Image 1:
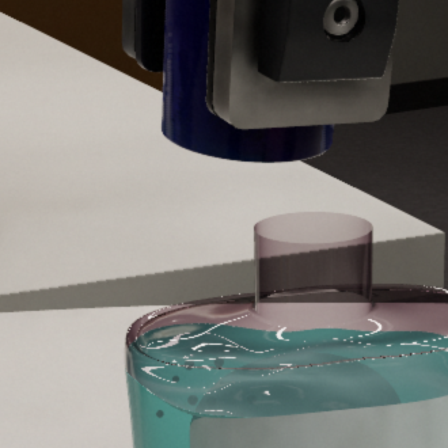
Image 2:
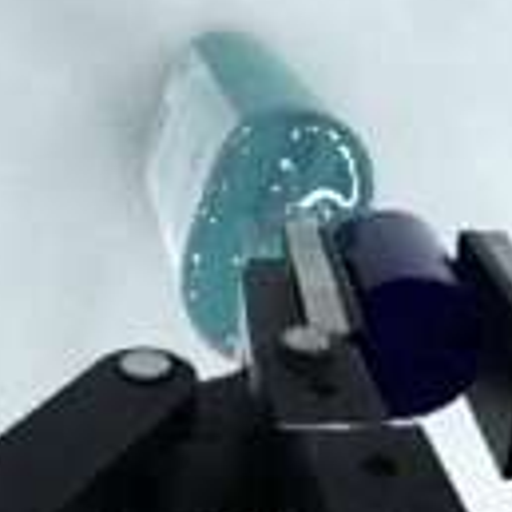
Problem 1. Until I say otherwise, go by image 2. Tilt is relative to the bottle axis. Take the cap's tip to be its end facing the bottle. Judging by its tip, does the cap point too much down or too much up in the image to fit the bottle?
up

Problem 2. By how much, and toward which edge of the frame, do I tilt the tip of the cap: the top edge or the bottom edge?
3° toward the bottom edge

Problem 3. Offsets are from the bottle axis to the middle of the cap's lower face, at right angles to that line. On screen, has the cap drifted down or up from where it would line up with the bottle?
Up

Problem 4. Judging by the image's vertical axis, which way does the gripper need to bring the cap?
Down

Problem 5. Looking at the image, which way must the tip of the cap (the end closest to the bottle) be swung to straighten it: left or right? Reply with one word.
left

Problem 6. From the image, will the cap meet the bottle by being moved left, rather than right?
Yes

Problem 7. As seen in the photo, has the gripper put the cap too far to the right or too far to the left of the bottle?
It has put it too far to the right.
